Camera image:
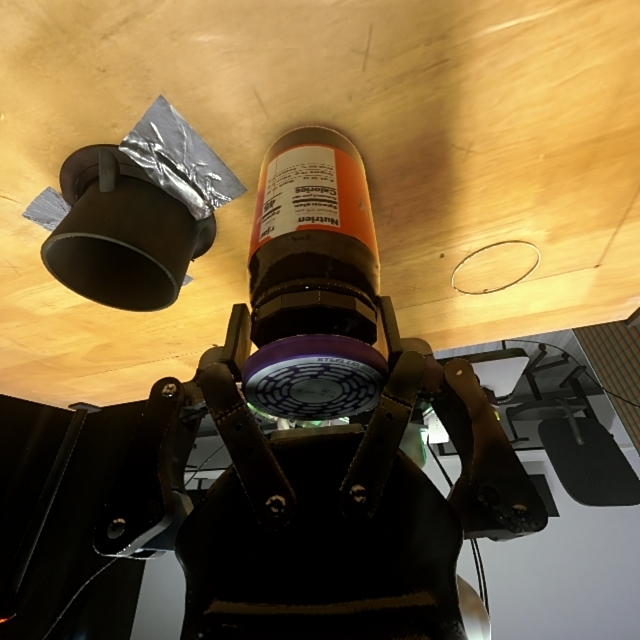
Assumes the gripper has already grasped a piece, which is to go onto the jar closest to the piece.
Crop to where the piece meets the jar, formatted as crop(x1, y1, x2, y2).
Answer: crop(180, 260, 410, 490)
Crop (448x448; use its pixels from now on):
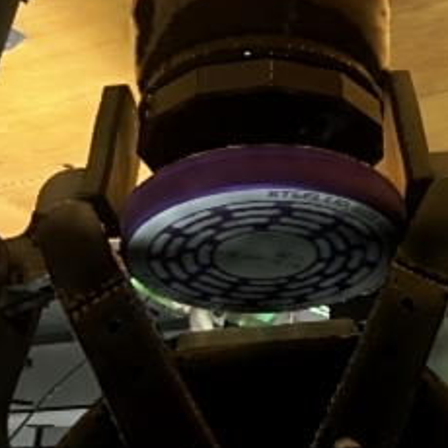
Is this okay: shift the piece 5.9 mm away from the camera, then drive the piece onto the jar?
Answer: No. That move goes the wrong way. Swing the piece's back end 8 degrees away from the camera, pivoting on its leading end. Shift the piece 5.9 mm towards the camera. Then slide it straight on.
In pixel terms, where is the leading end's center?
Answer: (264, 227)
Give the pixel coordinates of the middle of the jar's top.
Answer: (261, 156)
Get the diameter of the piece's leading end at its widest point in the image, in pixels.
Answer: 285
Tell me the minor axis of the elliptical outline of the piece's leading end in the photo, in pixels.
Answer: 142
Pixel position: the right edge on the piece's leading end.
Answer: (403, 223)
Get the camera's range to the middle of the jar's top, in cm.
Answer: 14.2 cm
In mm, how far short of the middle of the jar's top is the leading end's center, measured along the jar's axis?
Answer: 16.0 mm
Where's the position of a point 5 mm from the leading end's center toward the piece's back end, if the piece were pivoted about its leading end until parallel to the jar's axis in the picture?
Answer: (264, 247)
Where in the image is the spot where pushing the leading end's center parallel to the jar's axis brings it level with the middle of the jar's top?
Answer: (263, 167)
